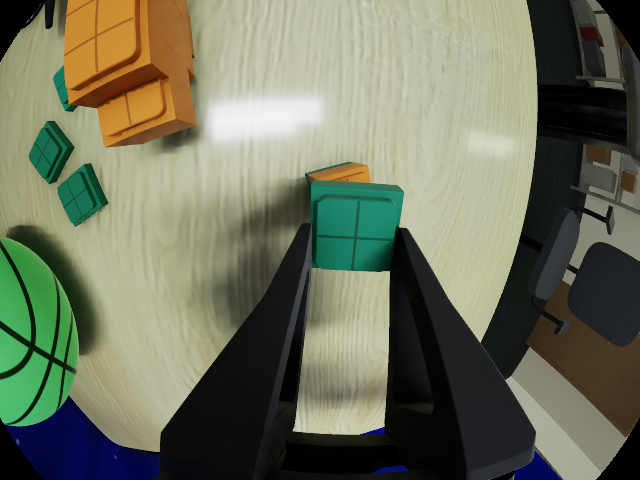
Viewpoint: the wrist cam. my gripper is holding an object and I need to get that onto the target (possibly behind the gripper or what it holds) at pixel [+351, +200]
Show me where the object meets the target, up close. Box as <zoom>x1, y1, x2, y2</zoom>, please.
<zoom>240, 130, 450, 340</zoom>
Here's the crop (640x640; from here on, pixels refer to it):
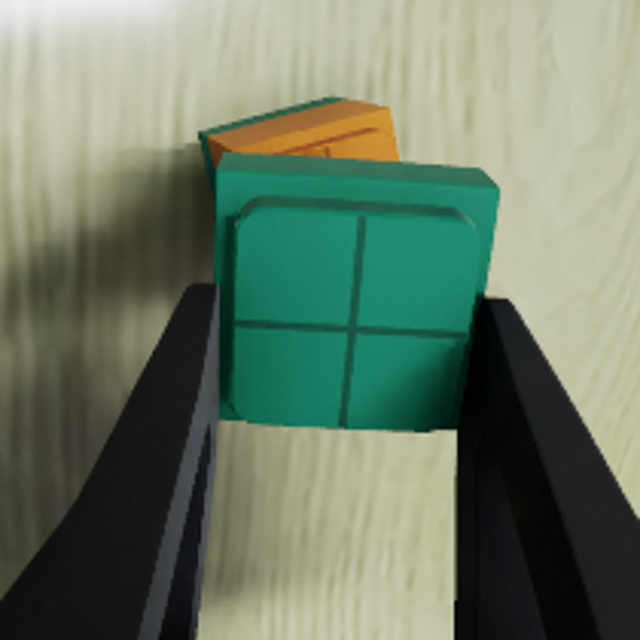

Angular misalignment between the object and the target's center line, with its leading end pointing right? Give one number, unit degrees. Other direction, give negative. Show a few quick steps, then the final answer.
Leading end at (344, 280)
10 mm back along its center line: (350, 313)
If it were straight, that would be at (378, 307)
The difference has a component of 25.8 px left
At about 7.97 px/mm, that's 25.8 / 7.97 = 3.2 mm
Its back end leans asin(3.2 / 10) = 19° that way, so its leading end points right
So: 19

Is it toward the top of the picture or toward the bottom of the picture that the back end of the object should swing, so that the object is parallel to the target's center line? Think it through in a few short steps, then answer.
Leading end at (344, 280)
10 mm back along its center line: (350, 313)
If it were straight, that would be at (378, 307)
The difference has a component of 5.3 px toward the bottom of the picture
At about 8.19 px/mm, that's 5.3 / 8.19 = 0.6 mm
Its back end leans asin(0.6 / 10) = 3° that way, so its leading end points toward the top of the picture
So: Up

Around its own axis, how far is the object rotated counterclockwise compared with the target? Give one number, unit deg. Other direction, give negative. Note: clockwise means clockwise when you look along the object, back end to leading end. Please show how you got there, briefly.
Across its leading end, its midline runs from (220, 274) to (466, 288)
Matched to the target, that would run from (223, 303) to (466, 258)
So it's rolled about 15° clockwise
So: -15

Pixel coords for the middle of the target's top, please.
(339, 215)

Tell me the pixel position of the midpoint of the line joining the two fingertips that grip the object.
(347, 315)

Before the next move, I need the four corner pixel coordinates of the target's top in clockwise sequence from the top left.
(254, 164), (393, 126), (415, 261), (286, 303)

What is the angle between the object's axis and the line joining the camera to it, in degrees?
22

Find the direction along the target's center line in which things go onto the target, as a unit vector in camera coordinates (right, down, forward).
[-0.27, -0.36, 0.89]

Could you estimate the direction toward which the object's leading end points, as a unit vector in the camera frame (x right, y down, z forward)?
[0.06, -0.44, 0.90]

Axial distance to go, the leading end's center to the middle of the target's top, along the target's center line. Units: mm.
40.8 mm

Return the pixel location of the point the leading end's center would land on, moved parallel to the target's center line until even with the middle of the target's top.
(254, 210)

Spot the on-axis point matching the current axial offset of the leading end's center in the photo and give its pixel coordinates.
(453, 283)

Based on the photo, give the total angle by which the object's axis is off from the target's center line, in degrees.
19
